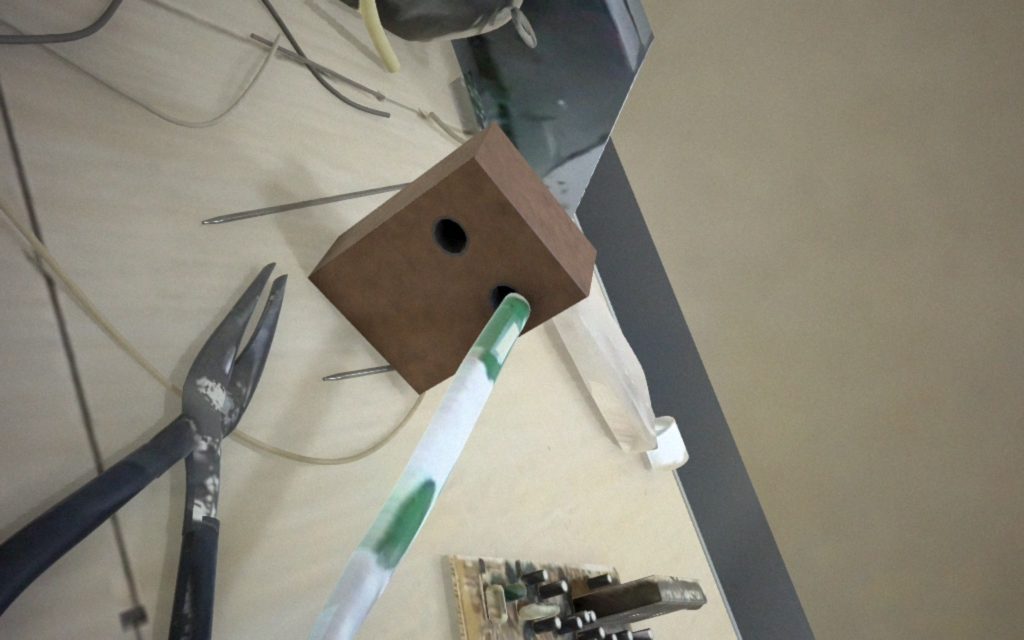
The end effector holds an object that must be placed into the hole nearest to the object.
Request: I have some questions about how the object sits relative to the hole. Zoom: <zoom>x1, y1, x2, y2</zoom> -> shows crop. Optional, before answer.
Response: <zoom>450, 250, 580, 380</zoom>
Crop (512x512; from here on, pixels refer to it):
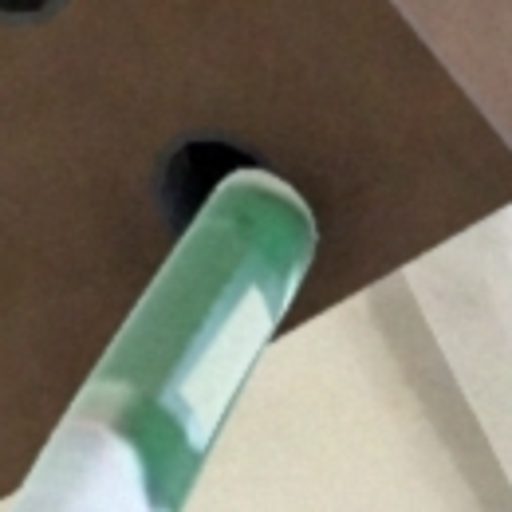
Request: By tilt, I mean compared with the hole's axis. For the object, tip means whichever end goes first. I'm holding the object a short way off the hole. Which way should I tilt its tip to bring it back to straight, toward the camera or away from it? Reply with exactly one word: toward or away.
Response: away
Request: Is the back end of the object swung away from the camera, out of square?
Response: Yes
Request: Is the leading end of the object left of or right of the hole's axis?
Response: Right
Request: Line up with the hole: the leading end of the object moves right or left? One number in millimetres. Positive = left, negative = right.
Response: 4.2
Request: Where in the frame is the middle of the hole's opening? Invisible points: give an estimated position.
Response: (222, 203)
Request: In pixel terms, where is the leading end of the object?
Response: (266, 220)
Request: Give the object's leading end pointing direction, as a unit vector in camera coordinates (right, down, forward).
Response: [0.32, -0.57, 0.76]
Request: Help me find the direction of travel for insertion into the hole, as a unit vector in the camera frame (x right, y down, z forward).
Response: [0.16, -0.53, 0.83]
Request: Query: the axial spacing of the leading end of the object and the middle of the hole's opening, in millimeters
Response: 2.1 mm
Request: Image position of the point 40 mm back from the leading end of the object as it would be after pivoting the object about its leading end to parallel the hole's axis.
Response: (185, 485)
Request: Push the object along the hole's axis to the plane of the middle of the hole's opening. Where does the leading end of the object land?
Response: (270, 208)
